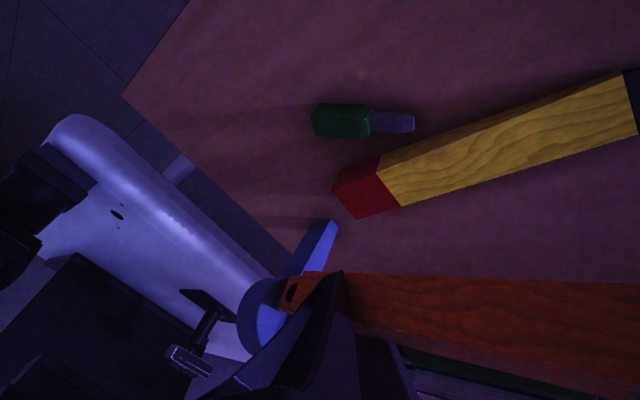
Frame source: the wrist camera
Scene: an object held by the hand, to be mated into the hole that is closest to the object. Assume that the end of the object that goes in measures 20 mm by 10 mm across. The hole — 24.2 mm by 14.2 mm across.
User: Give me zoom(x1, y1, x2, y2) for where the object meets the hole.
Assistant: zoom(190, 190, 350, 350)
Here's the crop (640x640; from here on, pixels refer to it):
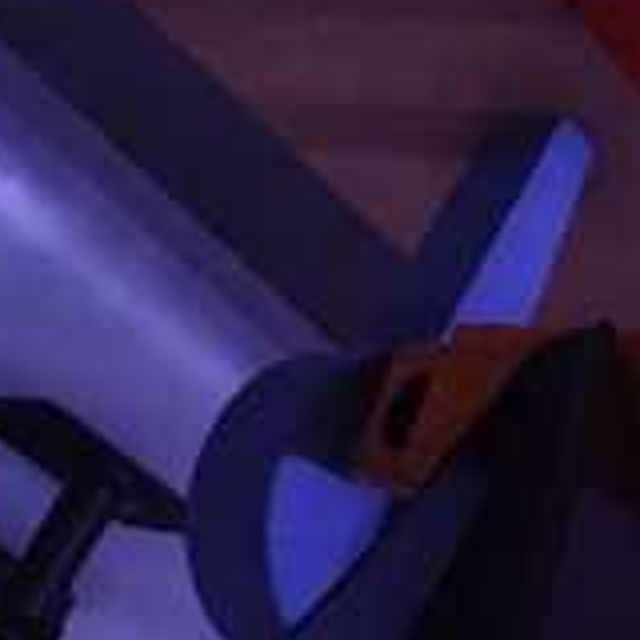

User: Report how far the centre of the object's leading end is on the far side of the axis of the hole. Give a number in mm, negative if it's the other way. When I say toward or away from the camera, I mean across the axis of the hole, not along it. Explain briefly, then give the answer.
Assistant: Leading end at (396, 418), hole at (406, 515)
Gap along the axis ≈ 4.3 mm
Pushed straight in, it lands at (378, 418)
Its miss has a component of 34.0 px nearer to the camera
Scale that way ≈ 5.26 px/mm
Offset = 34.0 / 5.26 = 6.5 mm
=> -6.5

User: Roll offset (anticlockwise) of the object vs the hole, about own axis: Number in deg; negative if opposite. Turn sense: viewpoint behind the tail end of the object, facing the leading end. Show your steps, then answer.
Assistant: Across its leading end, its midline runs from (370, 482) to (421, 357)
Matched to the hole, that would run from (362, 477) to (429, 362)
So it's rolled about 9° anticlockwise
=> +9

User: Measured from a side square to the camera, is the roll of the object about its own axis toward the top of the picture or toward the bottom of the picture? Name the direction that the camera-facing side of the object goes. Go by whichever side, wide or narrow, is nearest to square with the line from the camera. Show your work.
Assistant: Across its leading end, its midline runs from (370, 482) to (421, 357)
Square to the camera, that would run from (385, 486) to (407, 352)
So it's rolled about 16° toward the top of the picture
=> up
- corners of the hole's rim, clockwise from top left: (409, 416), (468, 466), (402, 617), (336, 569)
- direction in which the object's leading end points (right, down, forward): [-0.59, 0.15, 0.79]
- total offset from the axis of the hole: 15.0 mm
